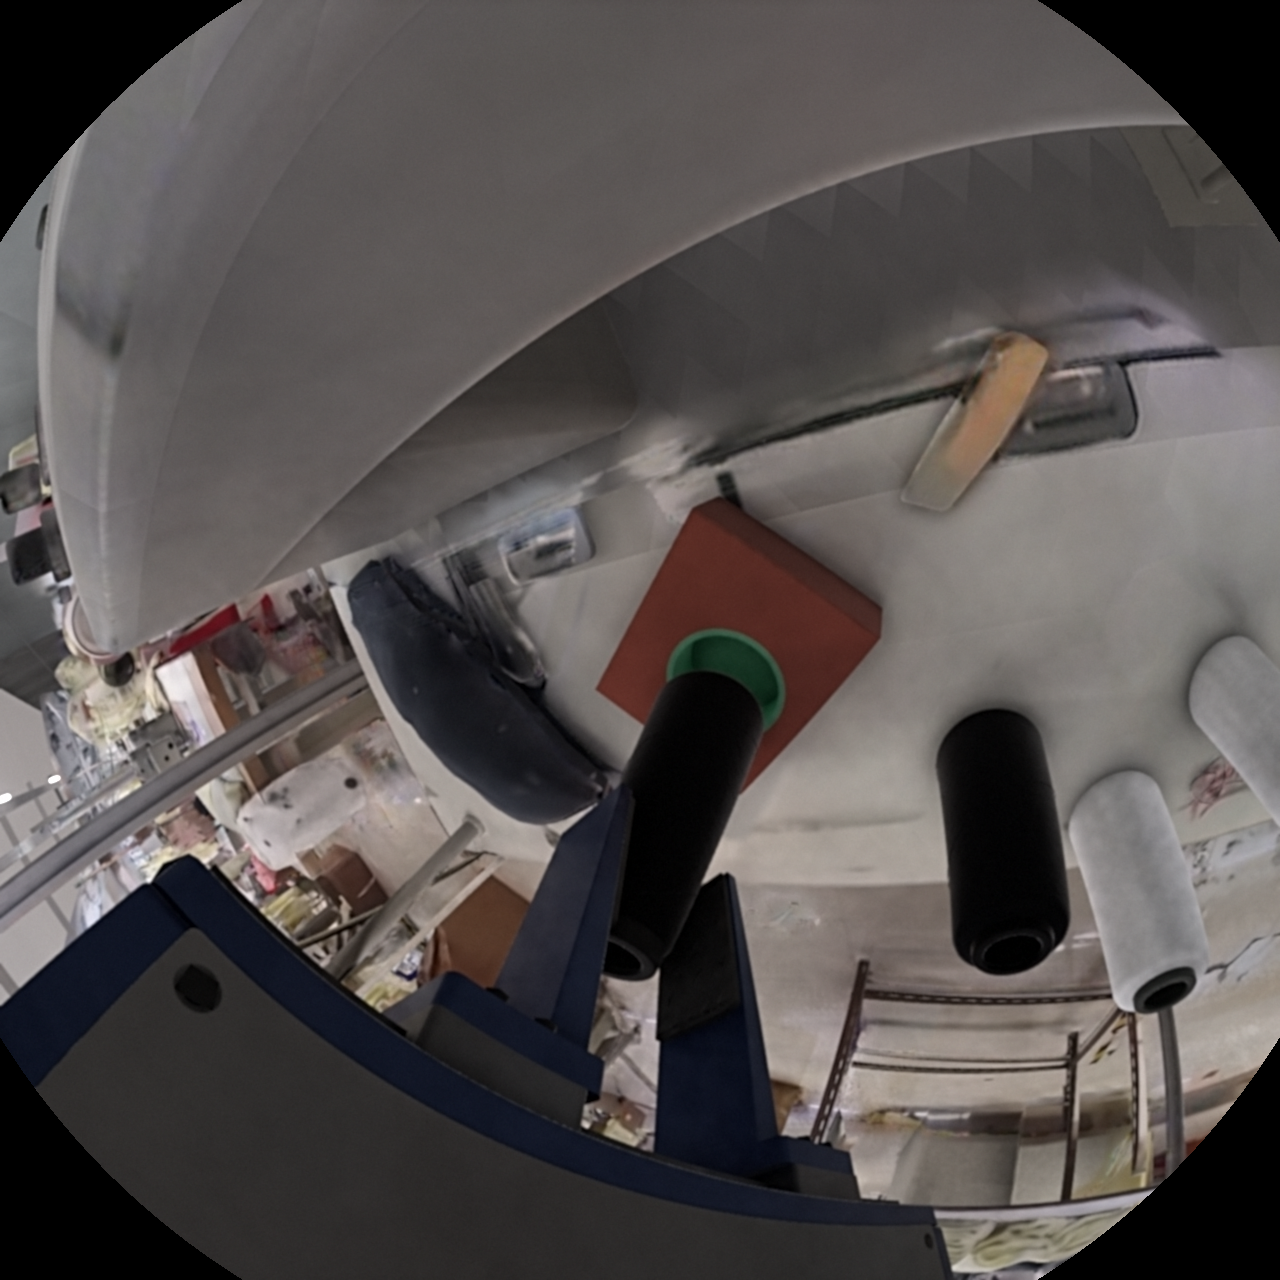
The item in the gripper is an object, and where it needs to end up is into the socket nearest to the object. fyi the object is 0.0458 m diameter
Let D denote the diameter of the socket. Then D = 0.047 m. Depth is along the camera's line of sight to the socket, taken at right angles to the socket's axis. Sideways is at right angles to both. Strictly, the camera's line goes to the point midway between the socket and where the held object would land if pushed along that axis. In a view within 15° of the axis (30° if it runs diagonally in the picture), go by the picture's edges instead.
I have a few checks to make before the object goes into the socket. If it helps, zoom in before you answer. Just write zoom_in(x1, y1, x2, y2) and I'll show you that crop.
zoom_in(400, 500, 890, 990)
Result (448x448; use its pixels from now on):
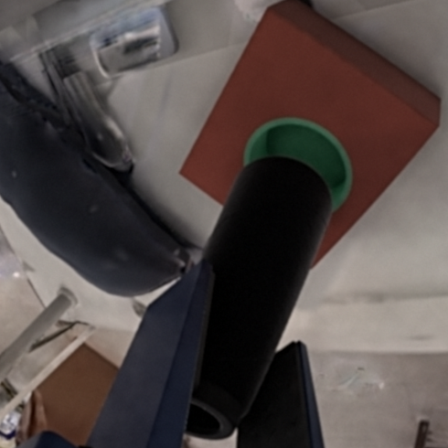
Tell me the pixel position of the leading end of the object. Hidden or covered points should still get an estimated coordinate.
(283, 195)
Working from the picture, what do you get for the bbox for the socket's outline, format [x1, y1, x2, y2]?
[249, 123, 346, 215]
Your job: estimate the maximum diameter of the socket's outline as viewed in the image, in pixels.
102
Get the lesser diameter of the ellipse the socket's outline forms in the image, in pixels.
85
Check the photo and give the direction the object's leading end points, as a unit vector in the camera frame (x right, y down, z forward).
[0.34, -0.44, 0.83]
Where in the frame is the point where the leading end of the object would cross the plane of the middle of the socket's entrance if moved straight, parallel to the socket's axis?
(291, 184)
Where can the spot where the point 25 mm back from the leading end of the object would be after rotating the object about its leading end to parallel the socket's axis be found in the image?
(263, 225)
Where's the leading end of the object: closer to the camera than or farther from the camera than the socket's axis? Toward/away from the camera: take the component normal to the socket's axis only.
farther
